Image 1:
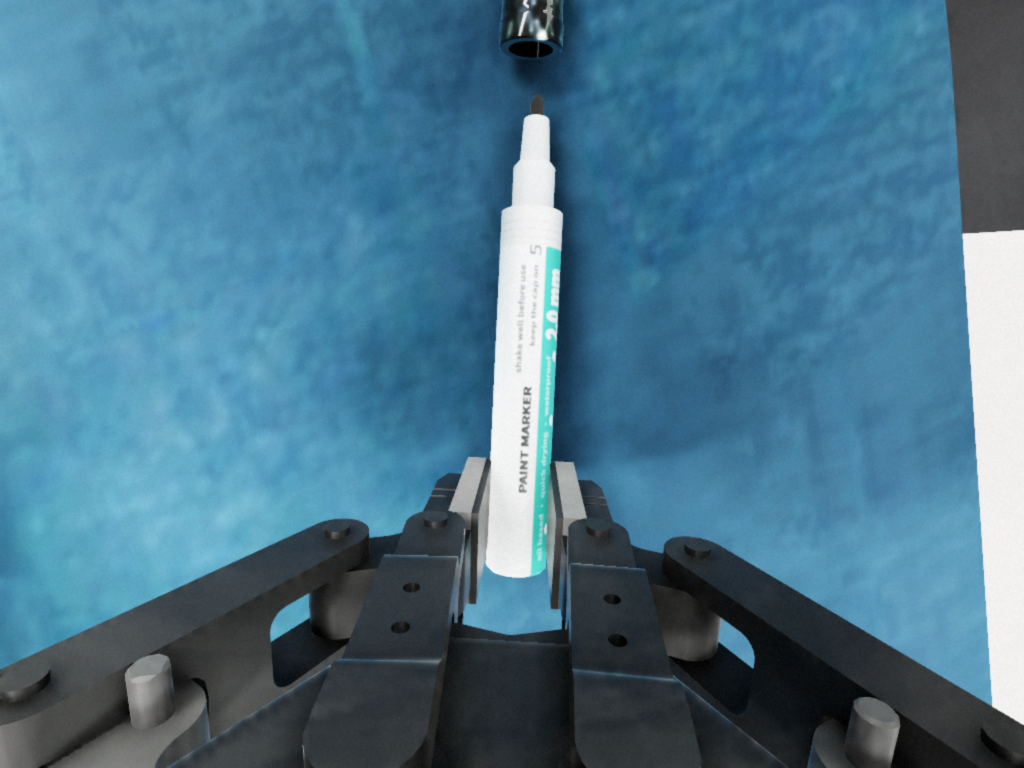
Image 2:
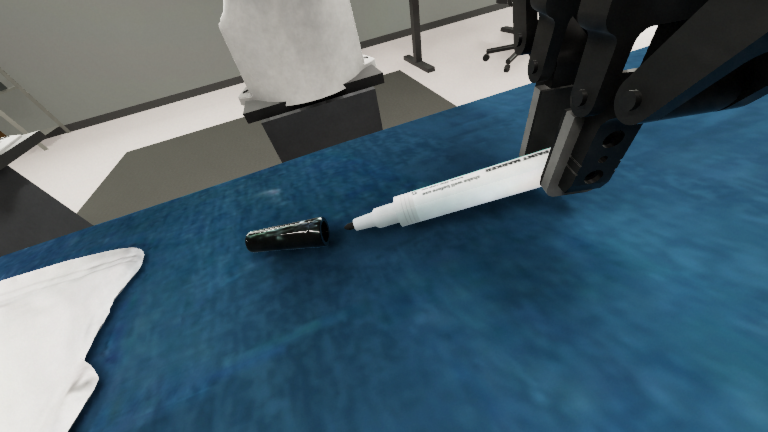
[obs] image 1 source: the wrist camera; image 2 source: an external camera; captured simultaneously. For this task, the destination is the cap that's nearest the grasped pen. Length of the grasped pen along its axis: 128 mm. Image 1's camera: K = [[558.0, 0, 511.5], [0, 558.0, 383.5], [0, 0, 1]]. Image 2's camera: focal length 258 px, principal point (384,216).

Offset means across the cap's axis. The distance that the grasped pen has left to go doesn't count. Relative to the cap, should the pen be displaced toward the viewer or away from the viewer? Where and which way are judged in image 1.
Toward the viewer
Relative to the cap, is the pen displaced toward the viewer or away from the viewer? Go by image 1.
Away from the viewer
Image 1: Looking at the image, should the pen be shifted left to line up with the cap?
Yes
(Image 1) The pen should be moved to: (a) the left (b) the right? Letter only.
a
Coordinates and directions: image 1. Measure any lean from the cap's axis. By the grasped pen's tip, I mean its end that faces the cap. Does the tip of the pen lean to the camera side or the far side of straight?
It leans to the far side, by 11.4°.
